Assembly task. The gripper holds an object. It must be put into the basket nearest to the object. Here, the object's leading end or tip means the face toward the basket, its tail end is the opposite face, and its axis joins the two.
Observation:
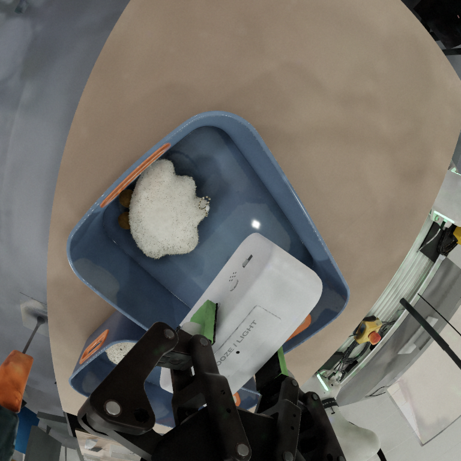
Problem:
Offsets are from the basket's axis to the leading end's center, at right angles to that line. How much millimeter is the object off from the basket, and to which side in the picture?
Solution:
8.4 mm to the left
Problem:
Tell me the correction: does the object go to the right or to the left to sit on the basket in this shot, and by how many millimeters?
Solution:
To the right, 8.4 millimeters
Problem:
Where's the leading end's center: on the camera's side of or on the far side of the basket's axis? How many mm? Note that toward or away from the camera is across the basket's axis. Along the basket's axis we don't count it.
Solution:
Far side, 0.8 mm
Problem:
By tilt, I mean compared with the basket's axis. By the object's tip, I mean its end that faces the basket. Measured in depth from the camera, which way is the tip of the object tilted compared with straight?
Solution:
Away from the camera
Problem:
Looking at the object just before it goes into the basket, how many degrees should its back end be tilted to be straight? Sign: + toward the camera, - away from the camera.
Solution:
-14.4°
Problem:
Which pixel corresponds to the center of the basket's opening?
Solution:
[230, 287]
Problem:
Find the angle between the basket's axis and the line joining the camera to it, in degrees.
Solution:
38.7°
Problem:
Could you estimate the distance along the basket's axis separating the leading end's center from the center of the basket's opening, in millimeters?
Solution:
20.3 mm
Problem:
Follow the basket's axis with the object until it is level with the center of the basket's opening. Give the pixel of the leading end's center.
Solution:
[222, 290]
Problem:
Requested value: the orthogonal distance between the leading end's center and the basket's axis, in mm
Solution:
8.4 mm
